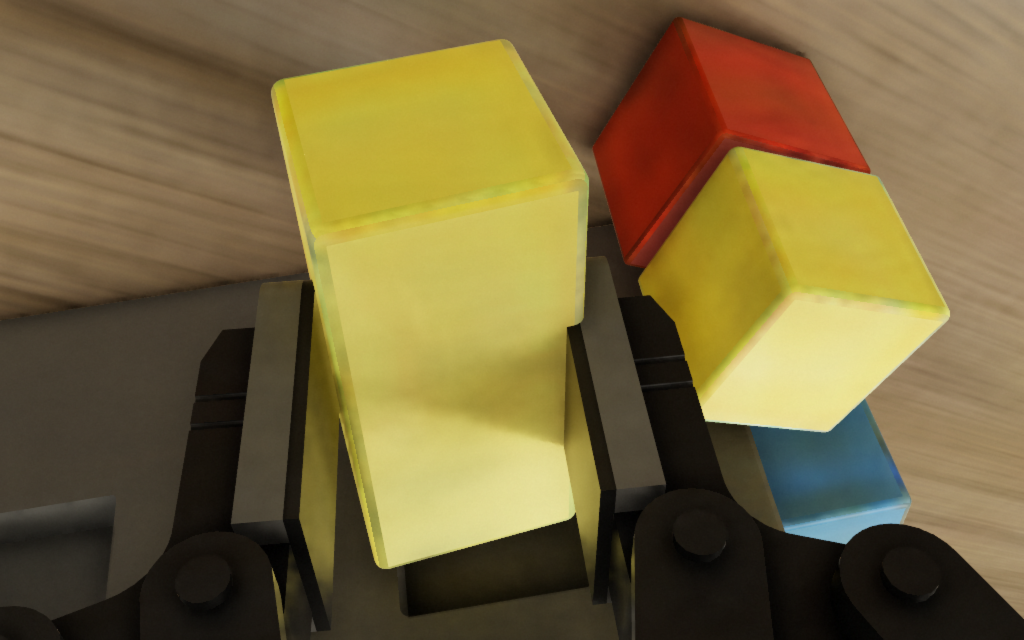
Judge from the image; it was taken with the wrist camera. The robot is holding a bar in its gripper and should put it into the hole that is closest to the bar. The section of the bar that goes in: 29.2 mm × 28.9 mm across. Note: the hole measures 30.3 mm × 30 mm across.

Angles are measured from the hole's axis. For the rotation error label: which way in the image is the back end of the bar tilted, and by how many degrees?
Right, 4°

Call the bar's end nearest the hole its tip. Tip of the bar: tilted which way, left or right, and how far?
4° to the left

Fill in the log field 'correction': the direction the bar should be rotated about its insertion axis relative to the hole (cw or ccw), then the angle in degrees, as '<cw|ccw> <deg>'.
cw 9

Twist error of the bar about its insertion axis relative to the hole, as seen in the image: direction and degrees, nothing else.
counterclockwise 9°

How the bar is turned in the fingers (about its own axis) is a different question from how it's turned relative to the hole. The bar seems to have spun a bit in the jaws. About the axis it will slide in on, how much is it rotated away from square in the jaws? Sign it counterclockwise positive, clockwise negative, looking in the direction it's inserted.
12°

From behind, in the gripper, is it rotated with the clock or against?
against

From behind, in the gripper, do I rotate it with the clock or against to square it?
with

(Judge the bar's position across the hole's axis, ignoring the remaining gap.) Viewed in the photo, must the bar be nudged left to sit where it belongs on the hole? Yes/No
No

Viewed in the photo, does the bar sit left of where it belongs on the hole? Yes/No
Yes

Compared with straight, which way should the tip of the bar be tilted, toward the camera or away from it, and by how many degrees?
Away from the camera, 6°

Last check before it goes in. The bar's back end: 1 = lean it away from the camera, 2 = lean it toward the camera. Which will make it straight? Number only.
2
